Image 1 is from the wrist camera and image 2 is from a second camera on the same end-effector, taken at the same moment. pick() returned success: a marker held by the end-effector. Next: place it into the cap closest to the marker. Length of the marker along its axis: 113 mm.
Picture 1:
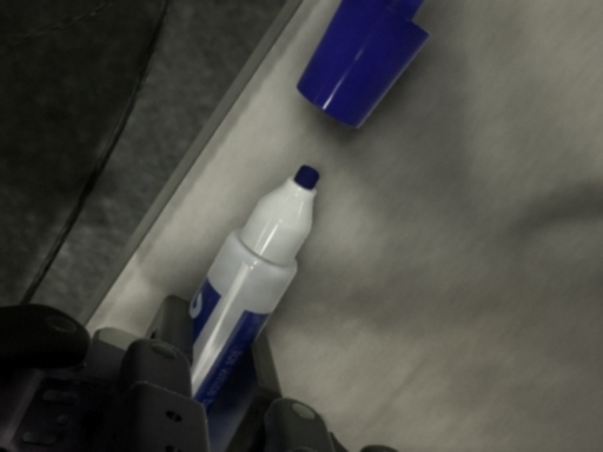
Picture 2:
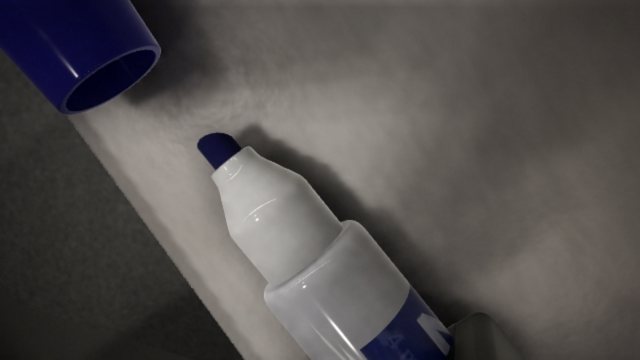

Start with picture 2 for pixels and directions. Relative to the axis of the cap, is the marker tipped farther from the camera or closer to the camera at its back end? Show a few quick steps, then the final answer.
If it were straight, the marker would be seen about 84° from end-on
It's seen about 81° from end-on
Its back end leans 84 - 81 = 3° closer to the camera, so its leading end points farther from the camera
Final answer: closer
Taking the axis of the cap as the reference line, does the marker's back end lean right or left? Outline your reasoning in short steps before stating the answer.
Leading end at (204, 136)
30 mm back along its center line: (341, 304)
If it were straight, that would be at (333, 306)
The difference has a component of 7.4 px right
At about 7.13 px/mm, that's 7.4 / 7.13 = 1.0 mm
Its back end leans asin(1.0 / 30) = 2° that way, so its leading end points left
Final answer: right
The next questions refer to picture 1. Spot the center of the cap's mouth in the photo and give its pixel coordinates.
(327, 106)
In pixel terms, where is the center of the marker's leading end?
(313, 166)
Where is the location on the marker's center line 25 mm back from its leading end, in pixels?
(258, 260)
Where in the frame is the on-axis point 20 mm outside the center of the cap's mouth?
(276, 184)
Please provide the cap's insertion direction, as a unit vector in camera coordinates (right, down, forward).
[0.53, -0.78, -0.32]
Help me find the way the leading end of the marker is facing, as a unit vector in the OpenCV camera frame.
[0.49, -0.82, -0.30]
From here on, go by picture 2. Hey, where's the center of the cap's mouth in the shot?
(112, 81)
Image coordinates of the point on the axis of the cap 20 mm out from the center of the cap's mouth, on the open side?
(205, 200)
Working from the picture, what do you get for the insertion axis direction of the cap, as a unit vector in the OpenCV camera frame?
[-0.59, -0.80, -0.10]
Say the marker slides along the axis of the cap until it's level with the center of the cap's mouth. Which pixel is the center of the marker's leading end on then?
(145, 58)
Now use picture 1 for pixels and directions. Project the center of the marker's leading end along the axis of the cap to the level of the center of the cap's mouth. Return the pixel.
(346, 116)
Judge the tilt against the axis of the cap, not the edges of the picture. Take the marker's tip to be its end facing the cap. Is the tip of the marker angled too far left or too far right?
Too far left
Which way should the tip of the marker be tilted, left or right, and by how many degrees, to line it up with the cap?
Right, 3 degrees
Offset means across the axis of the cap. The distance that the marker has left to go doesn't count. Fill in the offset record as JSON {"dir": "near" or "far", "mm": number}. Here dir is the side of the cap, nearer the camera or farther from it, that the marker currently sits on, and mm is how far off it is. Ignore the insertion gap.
{"dir": "far", "mm": 2.8}
